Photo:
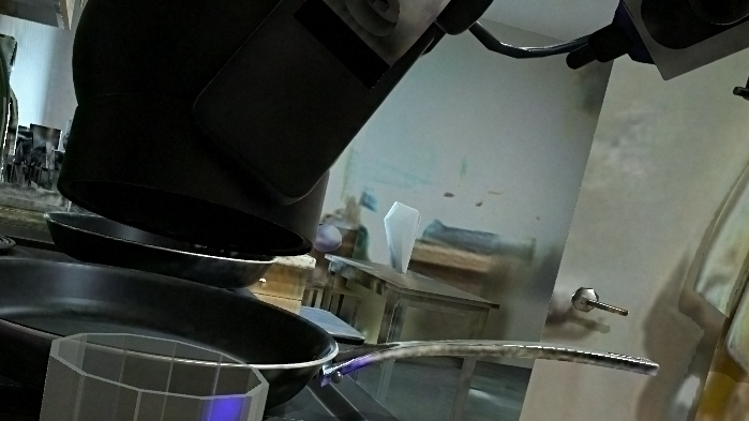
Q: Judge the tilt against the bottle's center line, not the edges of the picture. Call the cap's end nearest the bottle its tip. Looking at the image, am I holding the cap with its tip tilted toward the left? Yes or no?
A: Yes
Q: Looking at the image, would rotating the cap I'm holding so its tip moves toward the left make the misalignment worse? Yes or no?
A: Yes
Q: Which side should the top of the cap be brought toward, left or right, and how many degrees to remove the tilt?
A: Left, 3°
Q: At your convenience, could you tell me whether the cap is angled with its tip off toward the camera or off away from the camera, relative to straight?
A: Toward
